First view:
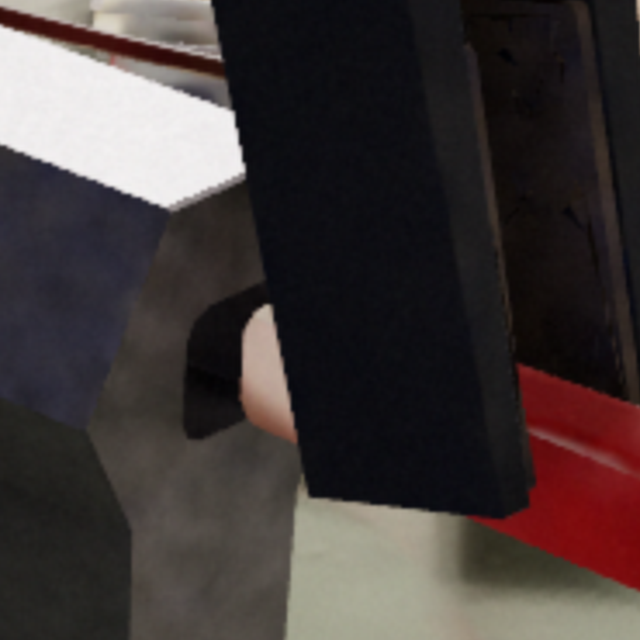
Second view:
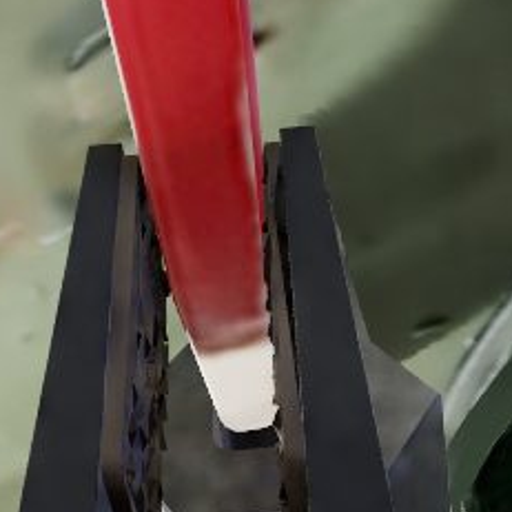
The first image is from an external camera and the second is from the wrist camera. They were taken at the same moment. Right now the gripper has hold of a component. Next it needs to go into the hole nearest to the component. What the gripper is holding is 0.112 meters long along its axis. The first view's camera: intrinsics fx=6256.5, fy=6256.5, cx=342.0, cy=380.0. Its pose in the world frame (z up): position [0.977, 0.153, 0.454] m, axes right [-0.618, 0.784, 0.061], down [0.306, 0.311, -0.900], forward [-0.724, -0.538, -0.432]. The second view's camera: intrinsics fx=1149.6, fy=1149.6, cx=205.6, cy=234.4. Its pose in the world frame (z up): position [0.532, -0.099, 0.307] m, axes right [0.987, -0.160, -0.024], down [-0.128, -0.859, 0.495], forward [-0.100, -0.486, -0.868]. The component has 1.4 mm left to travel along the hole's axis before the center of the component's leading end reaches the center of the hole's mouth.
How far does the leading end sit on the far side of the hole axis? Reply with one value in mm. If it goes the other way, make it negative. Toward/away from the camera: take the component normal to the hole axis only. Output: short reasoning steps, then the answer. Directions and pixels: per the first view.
The first view: leading end at [258, 353], hole at [233, 360]
The second view: leading end at [252, 407], hole at [269, 411]
Let g be the gap along the axis, d the offset away from the first view's camera, and s the offset downward in the first view
s ≈ -1.6 mm
In the first view it looks 2.1 mm out along the axis: 0.83 g + 0.55 d = 2.1
In the second view it looks -2.3 mm across the axis (right is positive): -0.81 d + 0.58 s = -2.3
Solving: g = 1.4 mm, d = 1.7 mm
Final answer: +1.7

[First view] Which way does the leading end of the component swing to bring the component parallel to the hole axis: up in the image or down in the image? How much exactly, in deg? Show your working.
Leading end at [258, 353]
30 mm back along its center line: [494, 442]
If it were straight, that would be at [493, 446]
The difference has a component of 4.3 px up in the image
At about 10.07 px/mm, that's 4.3 / 10.07 = 0.4 mm
Its tail end leans asin(0.4 / 30) = 1° that way, so its leading end points down in the image
Final answer: up, 1 deg

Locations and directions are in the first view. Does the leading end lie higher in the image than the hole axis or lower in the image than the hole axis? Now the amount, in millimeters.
higher, 1.6 mm
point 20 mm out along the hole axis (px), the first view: [388, 422]
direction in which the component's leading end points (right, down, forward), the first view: [-0.79, -0.30, 0.54]
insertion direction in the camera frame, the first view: [-0.78, -0.31, 0.54]
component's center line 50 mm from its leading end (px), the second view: [189, 73]
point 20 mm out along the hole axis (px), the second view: [249, 290]
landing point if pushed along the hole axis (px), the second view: [253, 415]
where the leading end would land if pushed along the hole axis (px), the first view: [247, 349]

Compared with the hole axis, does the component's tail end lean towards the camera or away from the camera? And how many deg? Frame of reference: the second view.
towards, 1 deg
